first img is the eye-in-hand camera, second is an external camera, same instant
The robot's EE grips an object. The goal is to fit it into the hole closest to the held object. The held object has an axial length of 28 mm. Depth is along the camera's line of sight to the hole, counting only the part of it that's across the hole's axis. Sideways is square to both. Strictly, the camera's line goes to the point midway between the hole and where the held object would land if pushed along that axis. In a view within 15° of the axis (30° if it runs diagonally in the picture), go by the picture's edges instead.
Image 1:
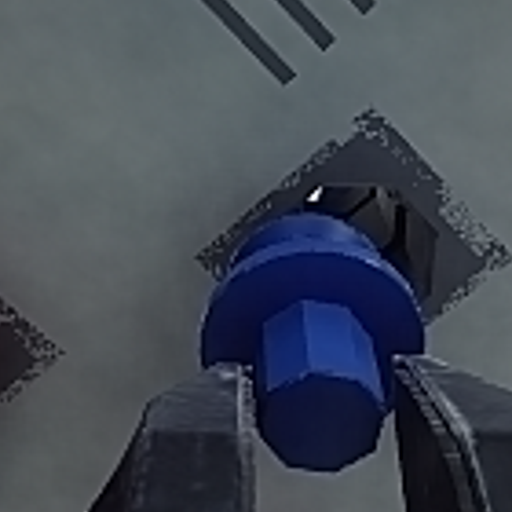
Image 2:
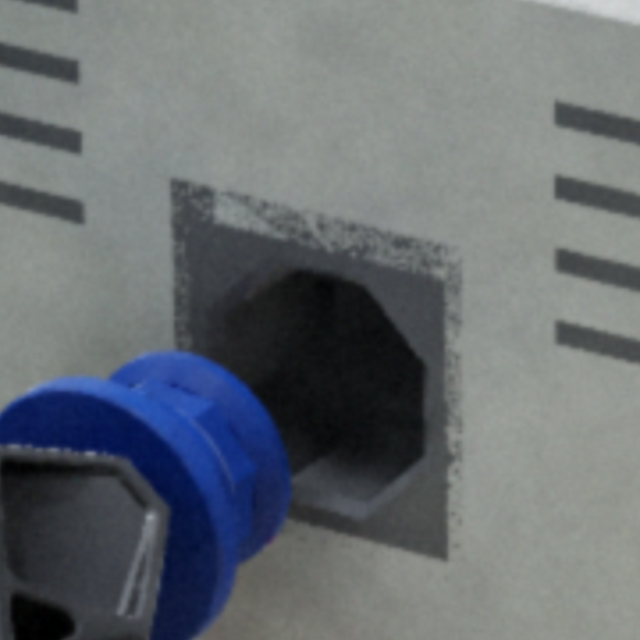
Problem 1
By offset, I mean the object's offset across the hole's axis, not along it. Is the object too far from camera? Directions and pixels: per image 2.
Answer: Yes
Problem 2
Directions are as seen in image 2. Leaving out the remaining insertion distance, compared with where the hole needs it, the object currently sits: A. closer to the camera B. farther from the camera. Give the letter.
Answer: B
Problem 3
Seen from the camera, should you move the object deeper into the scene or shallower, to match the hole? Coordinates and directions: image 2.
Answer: Shallower
